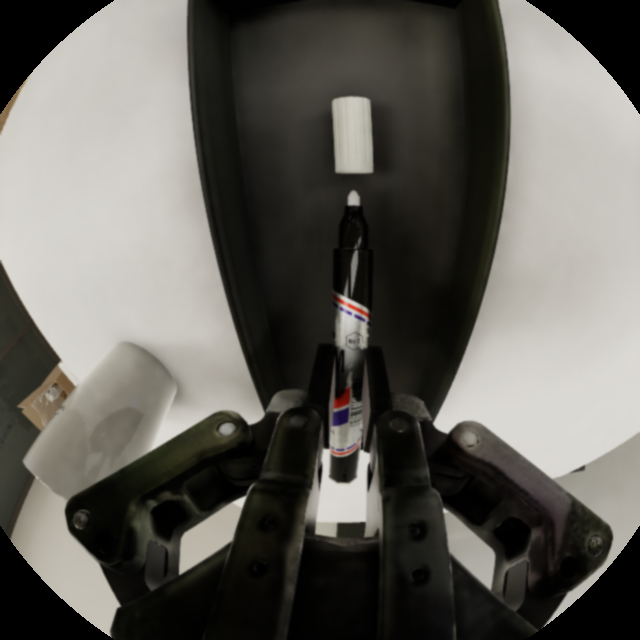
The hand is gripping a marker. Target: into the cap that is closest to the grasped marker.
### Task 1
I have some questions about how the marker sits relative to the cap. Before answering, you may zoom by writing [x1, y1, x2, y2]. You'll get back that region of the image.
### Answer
[250, 110, 390, 250]
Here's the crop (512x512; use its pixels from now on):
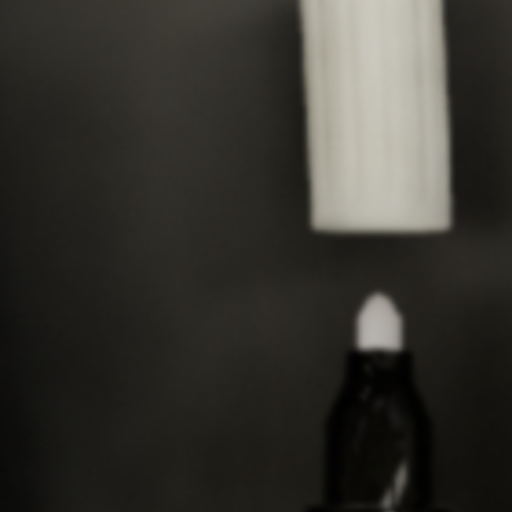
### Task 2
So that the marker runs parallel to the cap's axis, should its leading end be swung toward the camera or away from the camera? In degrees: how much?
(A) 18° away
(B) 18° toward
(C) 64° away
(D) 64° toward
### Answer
B
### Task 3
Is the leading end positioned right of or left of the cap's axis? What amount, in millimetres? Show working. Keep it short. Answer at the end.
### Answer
Leading end at (379, 293), cap at (381, 228)
Gap along the axis ≈ 6.3 mm
Pushed straight in, it lands at (377, 231)
Its miss has a component of 4.8 px left
Scale that way ≈ 10.35 px/mm
Offset = 4.8 / 10.35 = 0.5 mm
So: 0.5 mm left
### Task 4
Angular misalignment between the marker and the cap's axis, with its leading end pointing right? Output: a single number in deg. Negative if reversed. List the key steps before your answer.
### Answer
Leading end at (379, 293)
10 mm back along its center line: (379, 393)
If it were straight, that would be at (381, 390)
The difference has a component of 1.9 px left
At about 10.18 px/mm, that's 1.9 / 10.18 = 0.2 mm
Its back end leans asin(0.2 / 10) = 1° that way, so its leading end points right
So: 1
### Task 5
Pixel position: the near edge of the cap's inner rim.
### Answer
(382, 232)
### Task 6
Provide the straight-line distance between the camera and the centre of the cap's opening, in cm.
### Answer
9.9 cm
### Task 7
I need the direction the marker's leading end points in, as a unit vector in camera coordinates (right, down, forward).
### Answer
[-0.01, -0.95, -0.30]
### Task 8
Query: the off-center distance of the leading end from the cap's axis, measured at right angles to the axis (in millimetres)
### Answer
3.7
